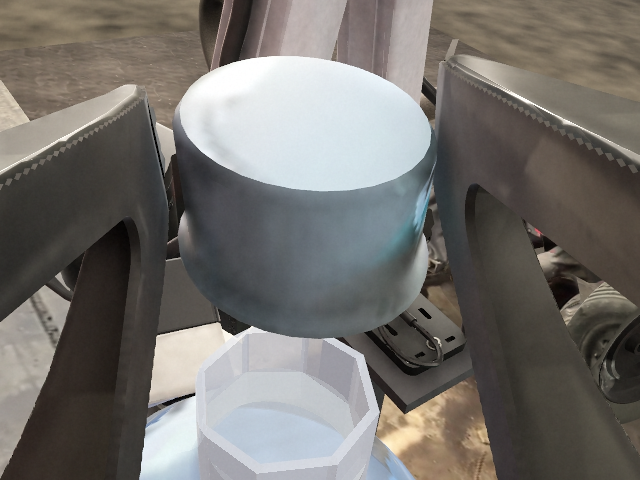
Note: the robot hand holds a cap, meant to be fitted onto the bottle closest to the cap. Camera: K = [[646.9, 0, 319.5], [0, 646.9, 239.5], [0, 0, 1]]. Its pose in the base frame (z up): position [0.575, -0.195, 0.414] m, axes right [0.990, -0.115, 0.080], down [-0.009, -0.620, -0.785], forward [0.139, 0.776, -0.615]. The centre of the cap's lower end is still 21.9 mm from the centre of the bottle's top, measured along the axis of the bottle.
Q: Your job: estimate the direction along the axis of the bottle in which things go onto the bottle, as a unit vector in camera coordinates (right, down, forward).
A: [-0.08, 0.78, 0.61]
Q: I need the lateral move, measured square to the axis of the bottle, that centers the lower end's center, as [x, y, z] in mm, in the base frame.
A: [-1.7, -7.4, 0.0]
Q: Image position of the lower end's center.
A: (303, 244)
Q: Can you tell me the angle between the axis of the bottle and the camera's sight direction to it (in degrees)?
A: 39°
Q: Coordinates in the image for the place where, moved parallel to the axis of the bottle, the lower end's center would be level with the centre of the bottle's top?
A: (295, 351)
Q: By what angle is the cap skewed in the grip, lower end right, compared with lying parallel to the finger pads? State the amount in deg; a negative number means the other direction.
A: -7
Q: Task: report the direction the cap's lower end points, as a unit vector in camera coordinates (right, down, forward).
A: [-0.09, 0.73, 0.68]
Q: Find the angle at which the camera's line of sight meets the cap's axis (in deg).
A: 47°
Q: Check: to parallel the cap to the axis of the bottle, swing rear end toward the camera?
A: No
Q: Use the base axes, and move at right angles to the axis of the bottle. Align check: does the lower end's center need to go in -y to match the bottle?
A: Yes
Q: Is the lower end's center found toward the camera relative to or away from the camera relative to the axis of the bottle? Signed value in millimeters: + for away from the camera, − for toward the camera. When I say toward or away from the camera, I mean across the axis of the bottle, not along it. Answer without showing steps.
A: 7.6
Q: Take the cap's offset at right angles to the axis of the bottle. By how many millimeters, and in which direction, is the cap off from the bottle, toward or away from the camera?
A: 7.6 mm away from the camera
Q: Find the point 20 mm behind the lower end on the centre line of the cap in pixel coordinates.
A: (316, 120)
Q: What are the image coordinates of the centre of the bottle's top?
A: (287, 389)
